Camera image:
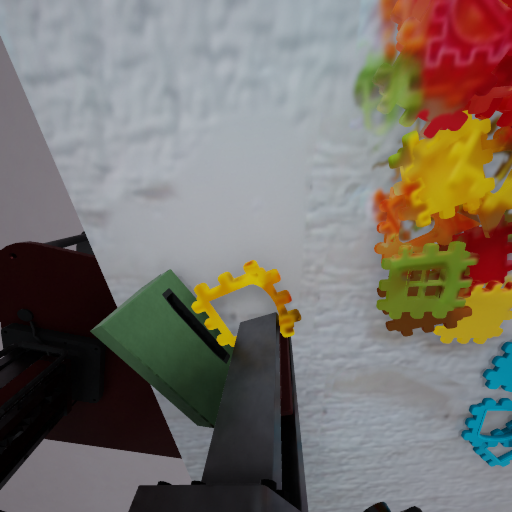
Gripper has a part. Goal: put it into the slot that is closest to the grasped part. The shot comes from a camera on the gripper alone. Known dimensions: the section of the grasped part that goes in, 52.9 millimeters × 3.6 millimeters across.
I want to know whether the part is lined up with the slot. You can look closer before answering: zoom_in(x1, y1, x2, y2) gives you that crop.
zoom_in(150, 250, 330, 430)
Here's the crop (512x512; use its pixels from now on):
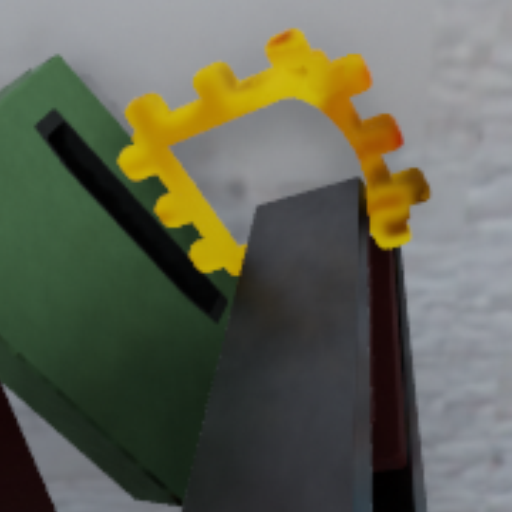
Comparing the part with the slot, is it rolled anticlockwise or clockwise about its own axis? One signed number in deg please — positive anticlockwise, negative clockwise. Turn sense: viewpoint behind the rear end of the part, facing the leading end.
+2
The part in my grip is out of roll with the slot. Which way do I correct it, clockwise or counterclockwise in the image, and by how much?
Clockwise, by 2°.
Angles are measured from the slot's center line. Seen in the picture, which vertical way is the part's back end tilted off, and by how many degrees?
Up, 5°
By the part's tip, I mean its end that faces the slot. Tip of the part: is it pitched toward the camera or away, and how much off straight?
Toward, 18°
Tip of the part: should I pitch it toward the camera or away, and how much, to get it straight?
Away, 18°
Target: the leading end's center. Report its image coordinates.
[161, 215]
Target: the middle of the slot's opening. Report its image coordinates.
[138, 223]
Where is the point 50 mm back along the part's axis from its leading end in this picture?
[378, 133]
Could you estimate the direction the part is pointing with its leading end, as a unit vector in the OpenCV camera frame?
[-0.89, 0.40, 0.23]
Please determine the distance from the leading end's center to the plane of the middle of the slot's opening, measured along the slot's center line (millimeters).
9 mm
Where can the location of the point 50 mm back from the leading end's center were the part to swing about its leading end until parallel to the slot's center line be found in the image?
[354, 162]
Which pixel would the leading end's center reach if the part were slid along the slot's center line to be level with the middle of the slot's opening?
[137, 222]
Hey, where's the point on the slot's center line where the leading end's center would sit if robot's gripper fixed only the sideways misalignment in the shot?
[163, 216]
